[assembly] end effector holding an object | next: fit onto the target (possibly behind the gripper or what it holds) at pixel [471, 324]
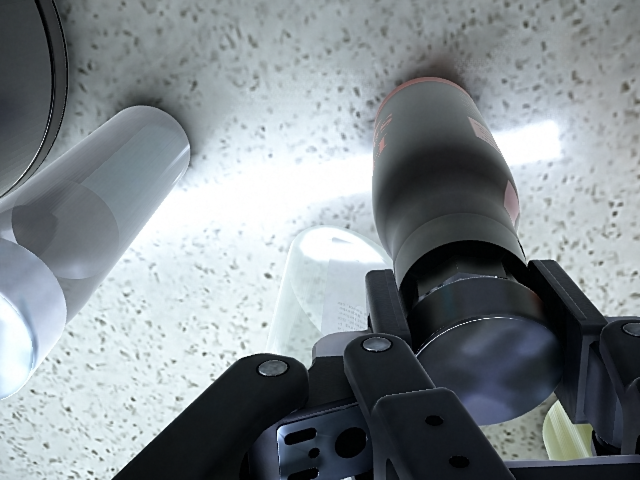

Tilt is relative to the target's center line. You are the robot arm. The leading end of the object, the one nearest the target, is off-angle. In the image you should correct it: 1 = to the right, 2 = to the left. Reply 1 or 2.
1
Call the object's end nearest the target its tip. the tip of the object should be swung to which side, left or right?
right
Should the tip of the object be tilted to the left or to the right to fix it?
The tip should be tilted to the right.
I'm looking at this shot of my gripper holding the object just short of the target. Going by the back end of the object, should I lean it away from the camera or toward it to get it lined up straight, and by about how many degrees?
Toward the camera, 10.8°
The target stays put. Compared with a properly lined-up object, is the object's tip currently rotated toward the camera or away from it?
The tip is rotated 10.8° toward the camera.
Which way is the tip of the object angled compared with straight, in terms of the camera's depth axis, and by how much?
Toward the camera, 10.8°
